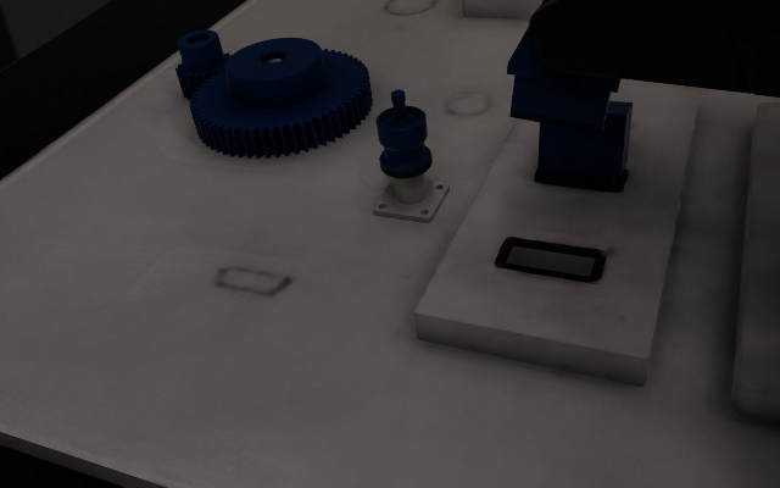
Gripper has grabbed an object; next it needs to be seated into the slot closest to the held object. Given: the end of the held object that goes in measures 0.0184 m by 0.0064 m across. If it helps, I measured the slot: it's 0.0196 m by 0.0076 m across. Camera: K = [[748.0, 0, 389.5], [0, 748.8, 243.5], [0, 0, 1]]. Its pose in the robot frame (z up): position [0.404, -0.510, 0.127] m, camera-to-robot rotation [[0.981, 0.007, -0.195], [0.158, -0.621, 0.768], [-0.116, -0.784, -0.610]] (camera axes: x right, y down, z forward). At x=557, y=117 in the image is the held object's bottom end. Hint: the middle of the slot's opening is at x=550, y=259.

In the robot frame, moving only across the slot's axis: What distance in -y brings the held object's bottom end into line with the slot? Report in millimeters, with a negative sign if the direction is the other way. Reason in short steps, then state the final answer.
Move right ≈ -0.9 mm, along [1.00, -0.02, 0.00]
Move away from the camera ≈ -2.5 mm, along [0.02, 1.00, 0.00]
y: -0.9 × -0.02 + -2.5 × 1.0 = -2.5 mm
Answer: 2.5
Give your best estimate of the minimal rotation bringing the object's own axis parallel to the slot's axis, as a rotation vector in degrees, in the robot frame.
[0, -7, 0]
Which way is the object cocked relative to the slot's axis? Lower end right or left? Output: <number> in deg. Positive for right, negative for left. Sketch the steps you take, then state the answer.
Lower end at x=557, y=117
10 mm back along its center line: x=565, y=72
If it were straight, that would be at x=558, y=72
The difference has a component of 6.5 px right
At about 5.26 px/mm, that's 6.5 / 5.26 = 1.2 mm
Its tail end leans asin(1.2 / 10) = 7° that way, so its lower end points left
Answer: -7
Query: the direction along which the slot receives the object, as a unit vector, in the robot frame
[0.00, 0.00, -1.00]
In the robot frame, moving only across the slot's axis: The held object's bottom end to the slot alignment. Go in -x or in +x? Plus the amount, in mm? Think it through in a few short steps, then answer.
Move right ≈ -0.9 mm, along [1.00, -0.02, 0.00]
Move away from the camera ≈ -2.5 mm, along [0.02, 1.00, 0.00]
x: -0.9 × 1.0 + -2.5 × 0.02 = -1.0 mm
Answer: -x, 1.0 mm
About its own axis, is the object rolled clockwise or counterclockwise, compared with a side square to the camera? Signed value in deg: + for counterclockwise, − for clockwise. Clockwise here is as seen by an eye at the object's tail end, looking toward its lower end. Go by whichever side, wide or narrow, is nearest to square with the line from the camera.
-6
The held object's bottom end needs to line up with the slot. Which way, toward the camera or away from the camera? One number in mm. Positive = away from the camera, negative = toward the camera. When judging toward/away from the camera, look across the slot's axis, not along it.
-2.5
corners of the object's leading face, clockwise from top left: x=516, y=102, x=605, y=118, x=601, y=133, x=509, y=116
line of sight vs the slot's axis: 50°
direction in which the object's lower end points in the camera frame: [-0.01, 0.78, 0.63]
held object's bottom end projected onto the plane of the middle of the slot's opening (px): x=554, y=252
